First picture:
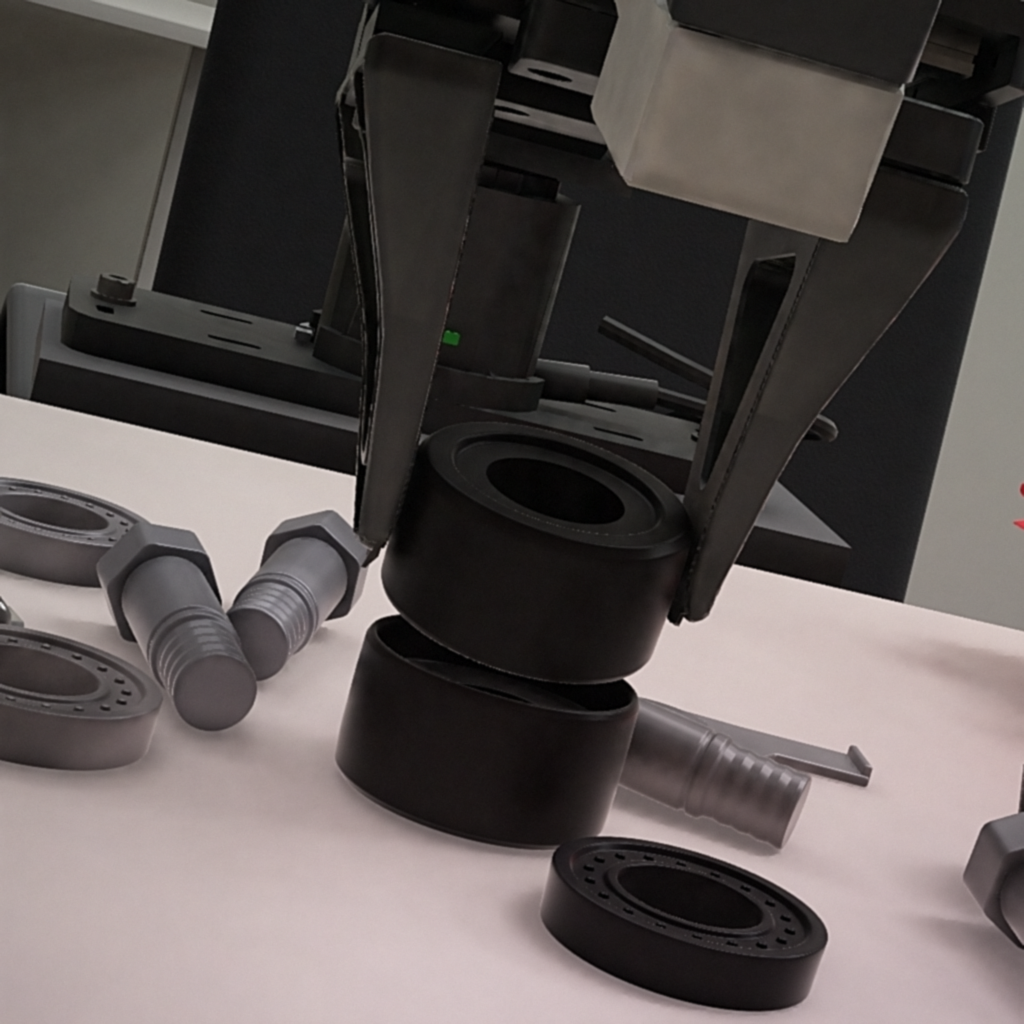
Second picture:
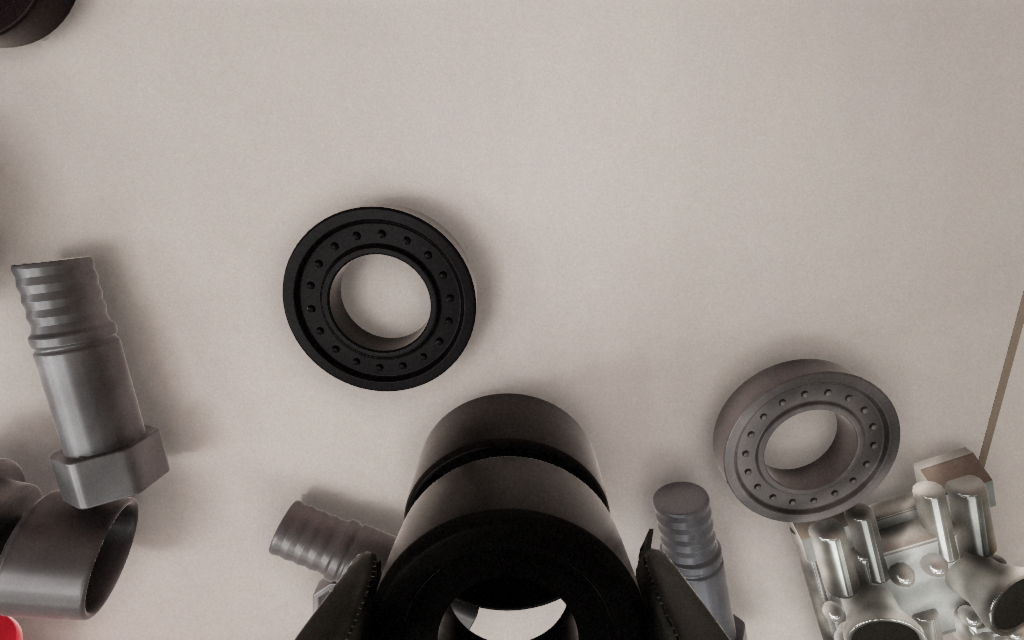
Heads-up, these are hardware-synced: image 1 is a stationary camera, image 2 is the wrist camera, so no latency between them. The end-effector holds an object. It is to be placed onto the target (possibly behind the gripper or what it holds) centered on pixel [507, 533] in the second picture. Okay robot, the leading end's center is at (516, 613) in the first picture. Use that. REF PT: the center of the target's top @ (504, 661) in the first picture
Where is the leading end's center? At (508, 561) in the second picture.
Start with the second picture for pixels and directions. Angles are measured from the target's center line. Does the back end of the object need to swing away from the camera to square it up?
Yes
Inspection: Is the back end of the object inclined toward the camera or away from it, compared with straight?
The back end is inclined 11° toward the camera.
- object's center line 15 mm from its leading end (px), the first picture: (543, 529)
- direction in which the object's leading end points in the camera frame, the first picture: [-0.28, 0.88, 0.38]
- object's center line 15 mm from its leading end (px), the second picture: (508, 612)
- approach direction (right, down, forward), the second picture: [0.00, -0.32, 0.95]
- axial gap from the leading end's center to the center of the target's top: 8 mm
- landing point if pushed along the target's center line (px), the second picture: (509, 532)
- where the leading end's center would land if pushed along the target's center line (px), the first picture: (502, 660)
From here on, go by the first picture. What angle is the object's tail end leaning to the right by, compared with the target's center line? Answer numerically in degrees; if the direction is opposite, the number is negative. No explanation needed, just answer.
2
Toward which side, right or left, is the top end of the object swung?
right
